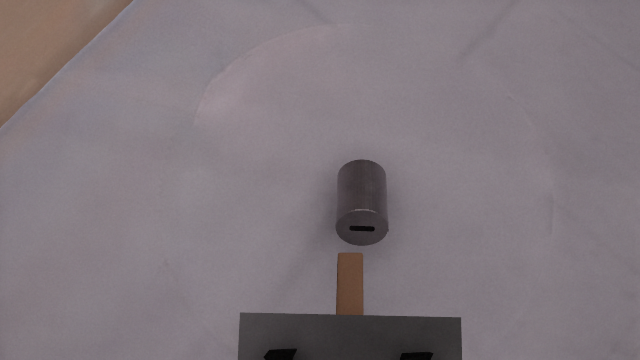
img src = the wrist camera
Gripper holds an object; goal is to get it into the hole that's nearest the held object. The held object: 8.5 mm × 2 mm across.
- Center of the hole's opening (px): (361, 228)
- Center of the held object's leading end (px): (350, 253)
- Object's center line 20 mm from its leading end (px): (349, 303)
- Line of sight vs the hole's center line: 48°
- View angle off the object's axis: 50°
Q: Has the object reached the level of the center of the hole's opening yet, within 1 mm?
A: No
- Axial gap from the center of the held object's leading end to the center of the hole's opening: 16 mm
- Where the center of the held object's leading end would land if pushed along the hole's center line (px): (350, 217)
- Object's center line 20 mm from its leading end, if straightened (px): (349, 302)
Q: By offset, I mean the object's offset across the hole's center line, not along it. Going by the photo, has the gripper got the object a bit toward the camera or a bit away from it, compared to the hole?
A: A bit toward the camera, 6 mm.
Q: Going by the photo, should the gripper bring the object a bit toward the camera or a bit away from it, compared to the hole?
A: A bit away from the camera, 6 mm.
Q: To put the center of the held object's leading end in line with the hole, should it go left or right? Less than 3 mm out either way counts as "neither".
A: Right
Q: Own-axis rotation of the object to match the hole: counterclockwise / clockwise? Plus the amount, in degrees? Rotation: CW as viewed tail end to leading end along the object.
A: Clockwise, 3°
